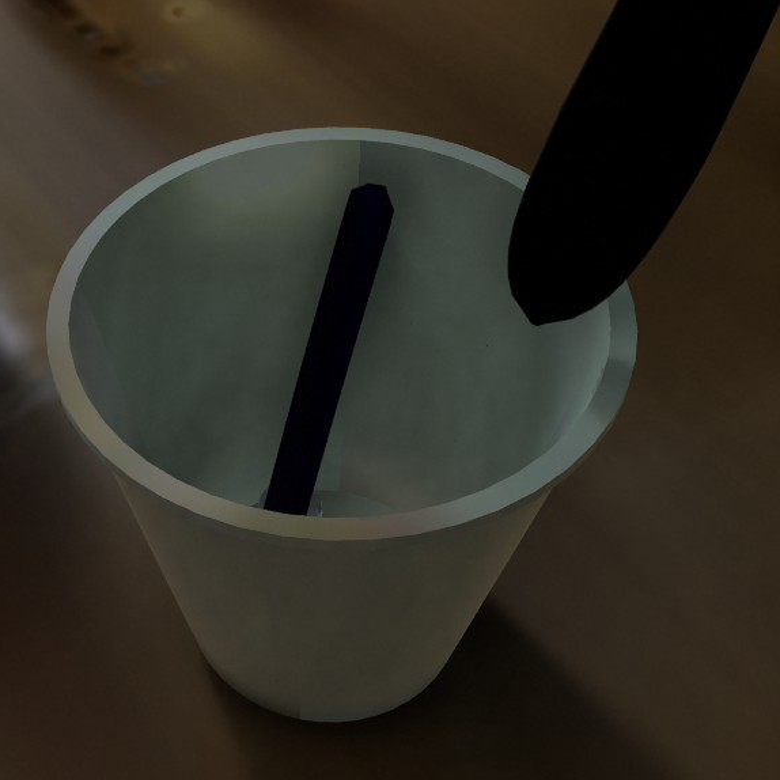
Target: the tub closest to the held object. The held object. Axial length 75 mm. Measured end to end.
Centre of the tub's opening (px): (328, 301)
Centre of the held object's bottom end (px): (538, 313)
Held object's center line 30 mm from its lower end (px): (649, 92)
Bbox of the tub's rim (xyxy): [67, 140, 609, 516]
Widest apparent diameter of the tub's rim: 542 px
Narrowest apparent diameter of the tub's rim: 377 px
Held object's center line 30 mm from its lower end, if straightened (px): (579, 109)
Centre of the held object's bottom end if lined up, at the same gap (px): (329, 286)
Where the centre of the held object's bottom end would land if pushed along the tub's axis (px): (534, 329)
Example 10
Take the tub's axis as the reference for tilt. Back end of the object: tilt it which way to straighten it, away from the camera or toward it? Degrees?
Toward the camera, 11°
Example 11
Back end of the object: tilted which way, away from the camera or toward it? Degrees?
Away from the camera, 11°
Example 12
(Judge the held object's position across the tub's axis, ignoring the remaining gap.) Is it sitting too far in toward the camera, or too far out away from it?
Too far in toward the camera
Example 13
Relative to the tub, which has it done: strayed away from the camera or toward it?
toward
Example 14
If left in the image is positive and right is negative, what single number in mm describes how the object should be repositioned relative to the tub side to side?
+25 mm
